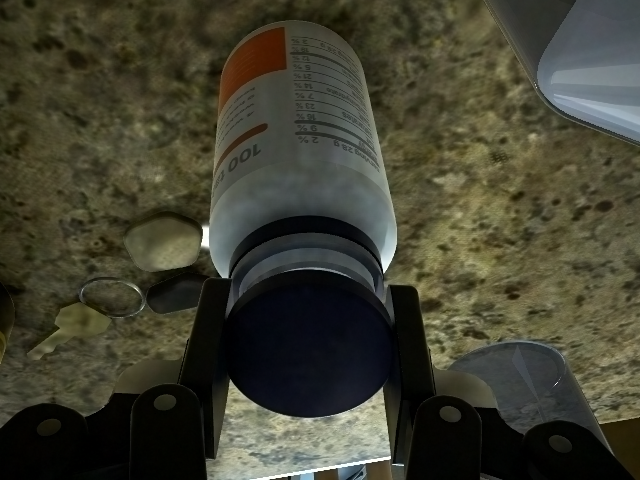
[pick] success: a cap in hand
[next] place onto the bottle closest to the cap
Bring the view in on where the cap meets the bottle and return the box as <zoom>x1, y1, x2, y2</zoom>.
<zoom>210, 220, 440, 450</zoom>
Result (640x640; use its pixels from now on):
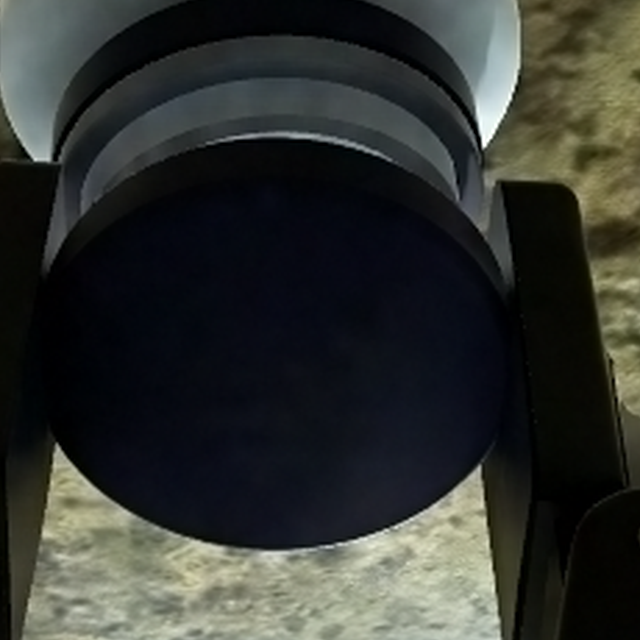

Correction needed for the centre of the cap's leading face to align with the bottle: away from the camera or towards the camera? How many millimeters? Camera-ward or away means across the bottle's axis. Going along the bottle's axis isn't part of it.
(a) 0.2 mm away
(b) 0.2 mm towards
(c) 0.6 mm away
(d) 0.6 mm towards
c

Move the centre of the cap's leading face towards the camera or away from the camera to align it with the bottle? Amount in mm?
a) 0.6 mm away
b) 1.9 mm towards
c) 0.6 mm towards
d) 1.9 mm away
a

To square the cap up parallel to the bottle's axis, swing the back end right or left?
right

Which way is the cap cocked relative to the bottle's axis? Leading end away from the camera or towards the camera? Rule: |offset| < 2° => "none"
away

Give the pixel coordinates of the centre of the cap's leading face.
(276, 330)

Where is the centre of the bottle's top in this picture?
(272, 247)

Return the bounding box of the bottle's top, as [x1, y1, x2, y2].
[80, 114, 463, 362]

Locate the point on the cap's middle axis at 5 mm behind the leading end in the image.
(275, 370)

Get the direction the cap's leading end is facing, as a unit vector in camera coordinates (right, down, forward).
[0.00, -0.52, 0.86]

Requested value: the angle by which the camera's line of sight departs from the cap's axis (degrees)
40°

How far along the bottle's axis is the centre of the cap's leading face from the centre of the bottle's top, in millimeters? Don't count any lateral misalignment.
9.4 mm

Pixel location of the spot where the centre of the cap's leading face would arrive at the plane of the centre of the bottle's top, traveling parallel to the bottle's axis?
(270, 243)

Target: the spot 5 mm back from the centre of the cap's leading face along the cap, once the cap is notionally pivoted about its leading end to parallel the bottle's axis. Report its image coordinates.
(279, 380)
